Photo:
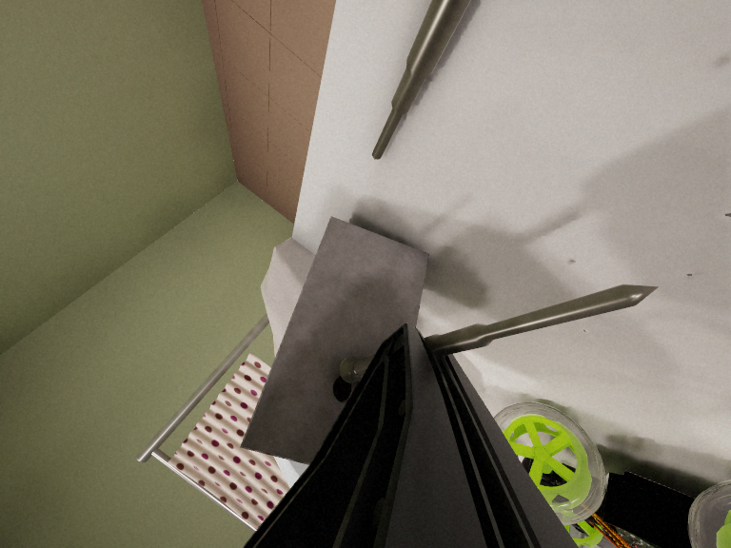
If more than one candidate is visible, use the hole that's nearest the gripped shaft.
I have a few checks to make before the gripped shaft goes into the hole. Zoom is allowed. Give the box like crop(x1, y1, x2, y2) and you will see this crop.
crop(290, 320, 400, 430)
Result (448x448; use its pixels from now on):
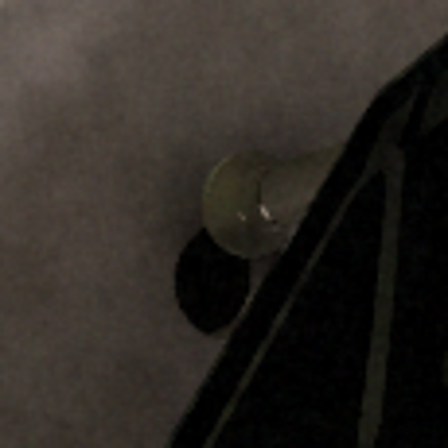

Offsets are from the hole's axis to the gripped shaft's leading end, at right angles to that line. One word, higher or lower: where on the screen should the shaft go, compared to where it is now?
lower

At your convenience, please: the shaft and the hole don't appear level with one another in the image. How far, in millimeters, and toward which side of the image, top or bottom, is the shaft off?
Toward the top, 7.1 mm
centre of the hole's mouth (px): (229, 279)

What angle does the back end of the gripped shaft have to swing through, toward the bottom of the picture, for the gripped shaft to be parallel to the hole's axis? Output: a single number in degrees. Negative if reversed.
2
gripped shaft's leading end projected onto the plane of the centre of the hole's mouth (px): (235, 207)
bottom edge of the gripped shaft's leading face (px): (245, 257)

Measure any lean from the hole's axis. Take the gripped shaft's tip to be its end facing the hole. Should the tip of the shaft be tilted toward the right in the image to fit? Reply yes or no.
yes

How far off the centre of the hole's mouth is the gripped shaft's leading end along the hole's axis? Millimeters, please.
Hard to tell from nearly end-on: about 0 to 14 mm. A look from the side would help.
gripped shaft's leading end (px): (246, 204)
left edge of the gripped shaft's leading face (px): (199, 202)
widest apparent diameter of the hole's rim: 120 px
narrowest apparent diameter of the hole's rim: 108 px

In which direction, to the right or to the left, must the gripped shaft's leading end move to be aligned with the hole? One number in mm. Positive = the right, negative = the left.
-0.4
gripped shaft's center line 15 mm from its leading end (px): (307, 188)
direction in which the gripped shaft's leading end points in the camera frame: [-0.42, 0.39, 0.82]
